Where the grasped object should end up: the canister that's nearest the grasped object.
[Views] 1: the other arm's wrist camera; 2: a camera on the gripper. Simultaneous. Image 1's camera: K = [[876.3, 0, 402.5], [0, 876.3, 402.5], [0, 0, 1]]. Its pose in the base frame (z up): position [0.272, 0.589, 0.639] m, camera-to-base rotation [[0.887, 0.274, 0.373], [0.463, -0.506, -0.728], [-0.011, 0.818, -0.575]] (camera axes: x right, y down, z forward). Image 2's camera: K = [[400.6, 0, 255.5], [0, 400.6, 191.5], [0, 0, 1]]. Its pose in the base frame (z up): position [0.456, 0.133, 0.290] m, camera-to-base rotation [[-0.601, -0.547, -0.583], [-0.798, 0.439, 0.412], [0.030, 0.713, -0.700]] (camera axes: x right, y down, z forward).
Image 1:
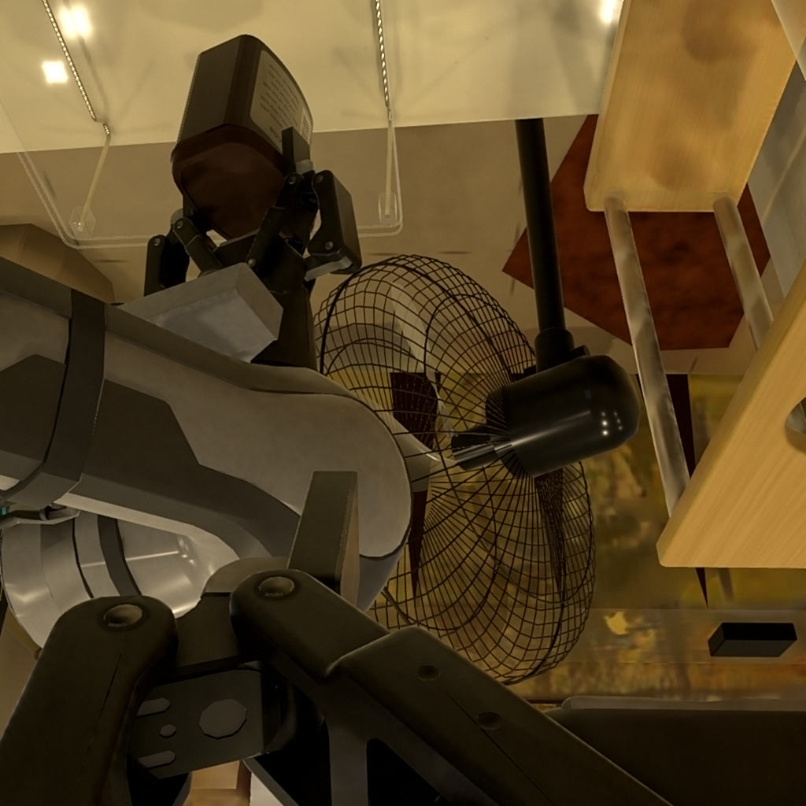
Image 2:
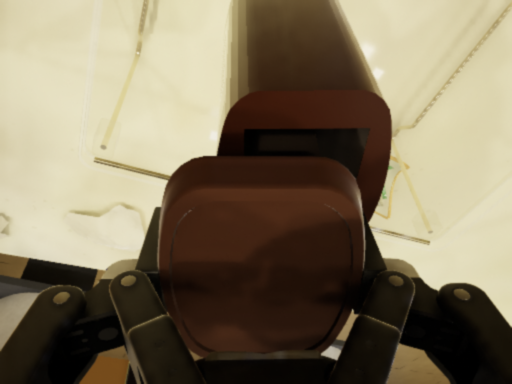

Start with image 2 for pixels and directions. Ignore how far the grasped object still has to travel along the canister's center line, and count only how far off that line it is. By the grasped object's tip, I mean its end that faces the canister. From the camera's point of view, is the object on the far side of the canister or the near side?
The far side

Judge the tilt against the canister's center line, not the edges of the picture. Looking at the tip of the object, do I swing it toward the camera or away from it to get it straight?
Toward

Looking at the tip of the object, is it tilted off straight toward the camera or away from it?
Away
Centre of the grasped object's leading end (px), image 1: (246, 187)
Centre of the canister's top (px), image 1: (241, 184)
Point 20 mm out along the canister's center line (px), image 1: (237, 205)
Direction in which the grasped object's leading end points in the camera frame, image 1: [-0.05, -0.86, 0.50]
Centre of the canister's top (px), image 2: (299, 194)
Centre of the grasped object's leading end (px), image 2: (259, 265)
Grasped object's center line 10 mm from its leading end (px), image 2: (260, 287)
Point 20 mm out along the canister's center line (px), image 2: (304, 235)
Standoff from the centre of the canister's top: 24 mm
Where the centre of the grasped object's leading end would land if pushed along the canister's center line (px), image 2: (257, 216)
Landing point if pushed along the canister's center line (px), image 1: (250, 163)

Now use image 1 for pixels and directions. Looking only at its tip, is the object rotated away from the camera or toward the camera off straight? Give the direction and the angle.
Toward the camera, 4°

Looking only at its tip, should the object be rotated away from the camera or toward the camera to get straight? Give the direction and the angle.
Away from the camera, 4°
